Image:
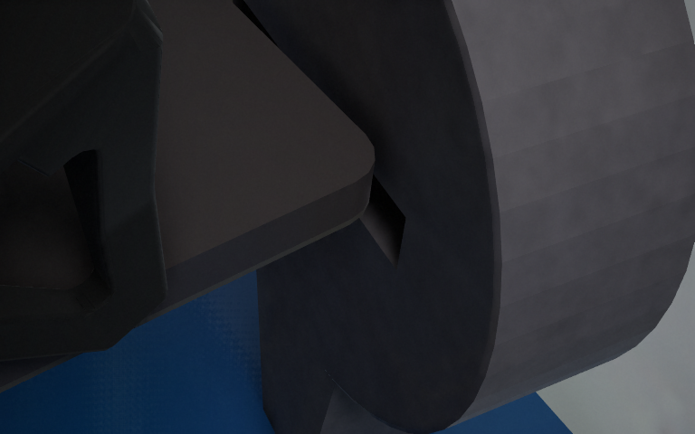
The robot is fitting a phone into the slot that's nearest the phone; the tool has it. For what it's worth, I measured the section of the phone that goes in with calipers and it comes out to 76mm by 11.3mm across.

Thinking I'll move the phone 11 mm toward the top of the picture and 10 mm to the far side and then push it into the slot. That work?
Not yet. That move goes the wrong way. Swing the phone's back end 6 deg toward the top of the picture and 6 deg to the far side, pivoting on its leading end. Move the phone 11 mm toward the bottom of the picture and 10 mm to the far side. Then guide it straight in.
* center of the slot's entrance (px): [309, 118]
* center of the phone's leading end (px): [277, 70]
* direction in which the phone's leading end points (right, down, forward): [0.80, -0.38, 0.45]
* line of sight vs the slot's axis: 68 deg
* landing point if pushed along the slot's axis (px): [312, 61]
